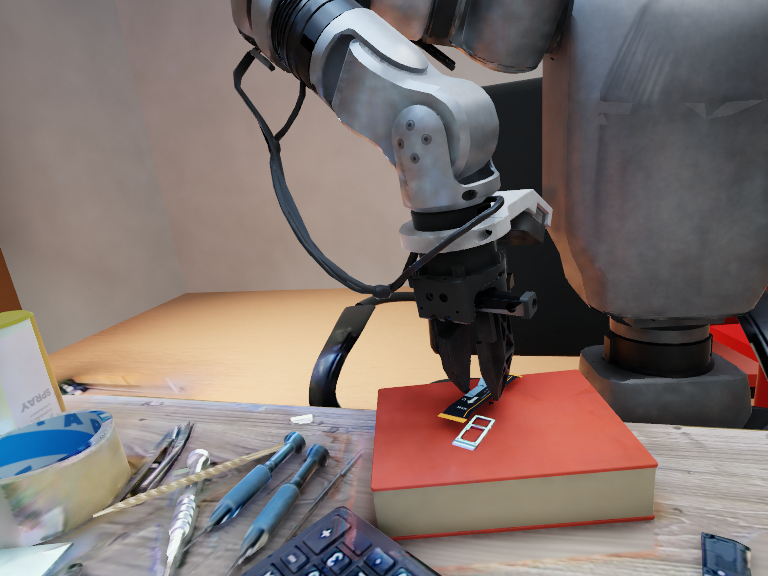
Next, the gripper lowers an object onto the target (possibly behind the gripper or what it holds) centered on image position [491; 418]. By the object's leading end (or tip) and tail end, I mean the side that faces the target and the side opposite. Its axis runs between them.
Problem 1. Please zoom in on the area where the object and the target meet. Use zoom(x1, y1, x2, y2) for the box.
zoom(298, 106, 768, 576)
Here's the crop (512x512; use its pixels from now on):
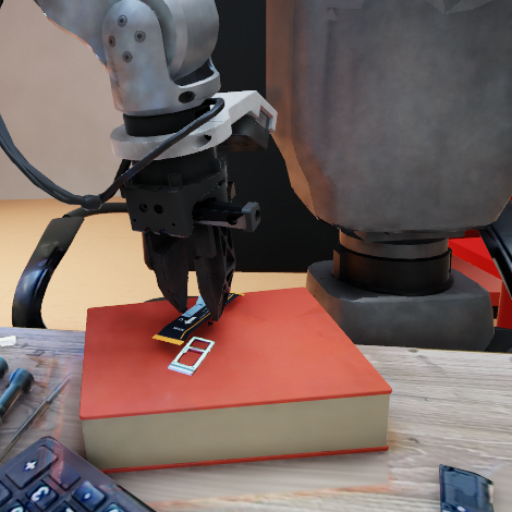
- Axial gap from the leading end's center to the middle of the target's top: 7 mm
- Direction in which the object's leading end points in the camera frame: [0.06, 0.98, 0.20]
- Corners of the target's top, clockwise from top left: [85, 307], [305, 286], [397, 390], [78, 417]
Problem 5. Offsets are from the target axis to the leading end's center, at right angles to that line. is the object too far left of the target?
yes
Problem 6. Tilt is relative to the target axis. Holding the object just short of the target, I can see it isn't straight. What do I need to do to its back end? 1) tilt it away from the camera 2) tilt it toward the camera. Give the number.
2
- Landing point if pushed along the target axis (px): [203, 322]
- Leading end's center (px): [203, 313]
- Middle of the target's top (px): [211, 340]
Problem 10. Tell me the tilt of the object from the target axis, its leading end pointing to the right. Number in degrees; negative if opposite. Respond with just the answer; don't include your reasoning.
-2
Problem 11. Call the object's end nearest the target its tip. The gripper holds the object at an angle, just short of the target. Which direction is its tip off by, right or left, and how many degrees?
Left, 2 degrees
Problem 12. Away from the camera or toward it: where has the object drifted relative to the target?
Away from it
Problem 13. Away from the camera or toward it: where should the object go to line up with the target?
Toward it
